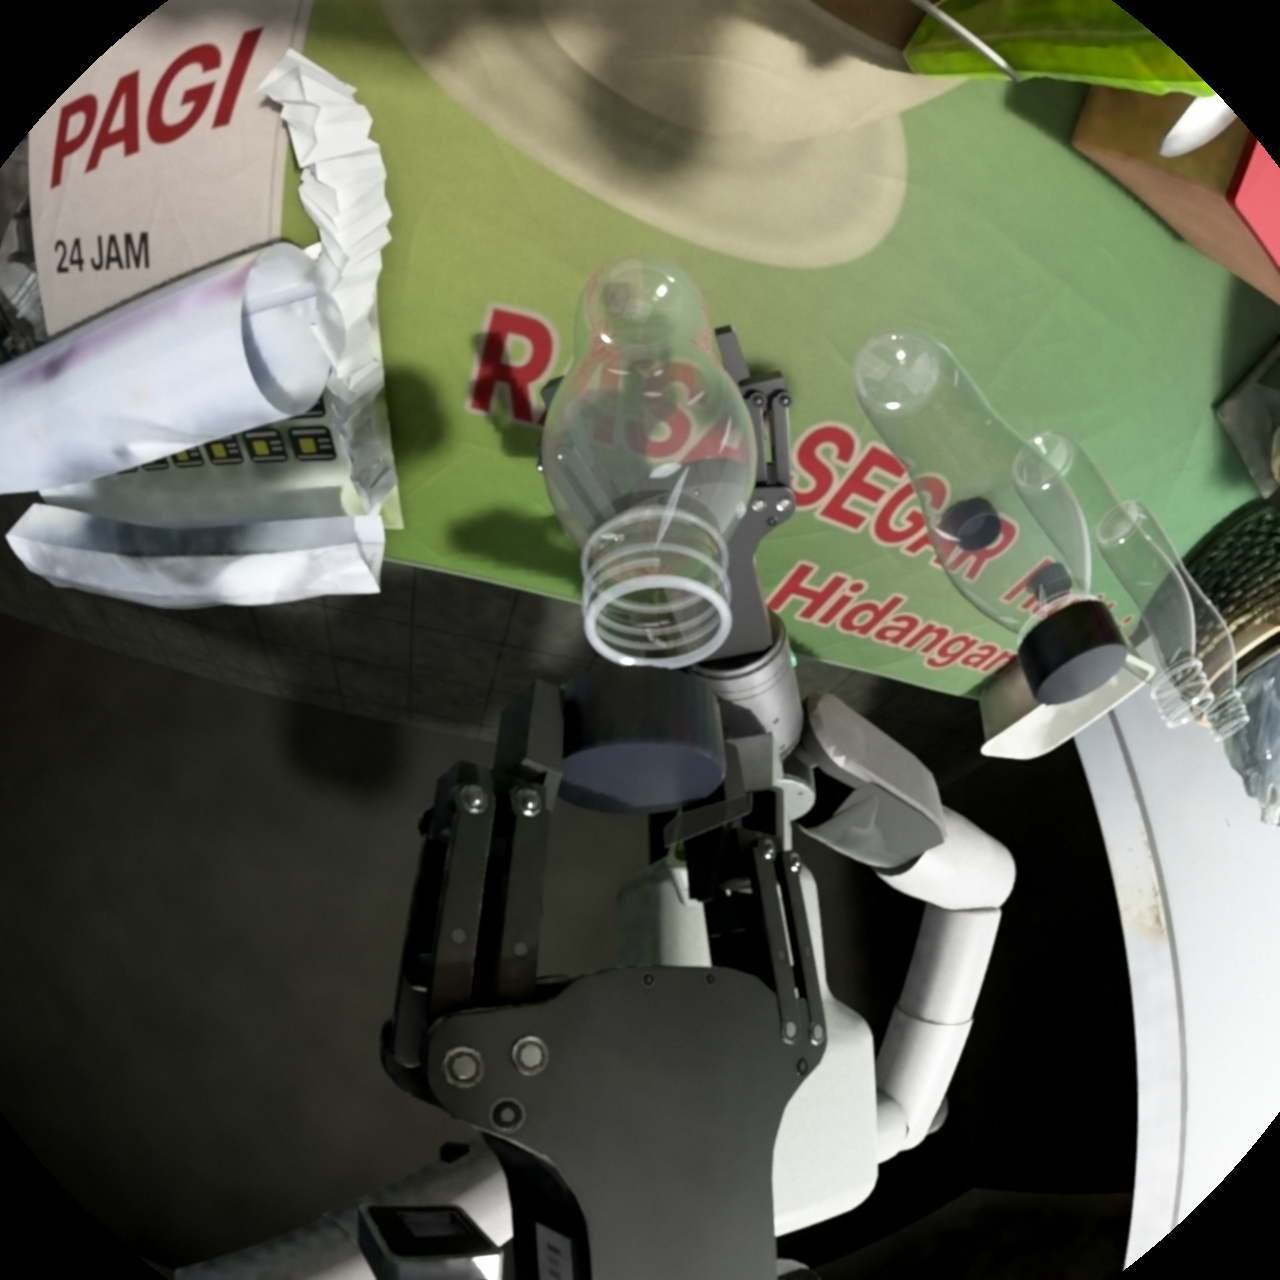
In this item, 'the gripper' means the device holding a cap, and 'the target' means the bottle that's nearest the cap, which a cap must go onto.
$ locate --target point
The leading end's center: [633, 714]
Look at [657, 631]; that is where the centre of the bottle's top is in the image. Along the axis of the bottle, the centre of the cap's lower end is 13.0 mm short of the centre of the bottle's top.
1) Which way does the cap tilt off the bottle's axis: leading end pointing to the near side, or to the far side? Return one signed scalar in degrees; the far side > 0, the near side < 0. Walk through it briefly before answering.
If it were straight, the cap would be seen about 62° from end-on
It's seen about 59° from end-on
Its back end leans 62 - 59 = 3° to the near side, so its leading end points to the far side
Answer: 3
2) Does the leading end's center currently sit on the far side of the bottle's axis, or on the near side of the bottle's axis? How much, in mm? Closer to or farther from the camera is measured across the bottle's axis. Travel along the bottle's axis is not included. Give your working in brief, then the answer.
Leading end at [633, 714], bottle at [657, 631]
Gap along the axis ≈ 13.0 mm
Pushed straight on, it lands at [632, 668]
Its miss has a component of 37.1 px to the far side
Scale that way ≈ 2.43 px/mm
Offset = 37.1 / 2.43 = 15.3 mm
Answer: 15.3 mm to the far side
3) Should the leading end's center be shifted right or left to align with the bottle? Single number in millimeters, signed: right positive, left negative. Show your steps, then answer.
Leading end at [633, 714], bottle at [657, 631]
Gap along the axis ≈ 13.0 mm
Pushed straight on, it lands at [632, 668]
Its miss has a component of 25.6 px left
Scale that way ≈ 4.23 px/mm
Offset = 25.6 / 4.23 = 6.1 mm
Answer: 6.1
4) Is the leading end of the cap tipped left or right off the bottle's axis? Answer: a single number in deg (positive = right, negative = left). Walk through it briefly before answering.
Leading end at [633, 714]
10 mm back along its center line: [634, 752]
If it were straight, that would be at [633, 753]
The difference has a component of 0.9 px right
At about 4.42 px/mm, that's 0.9 / 4.42 = 0.2 mm
Its back end leans asin(0.2 / 10) = 1° that way, so its leading end points left
Answer: -1
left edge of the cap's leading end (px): [548, 717]
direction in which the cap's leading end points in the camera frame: [-0.03, -0.78, 0.63]
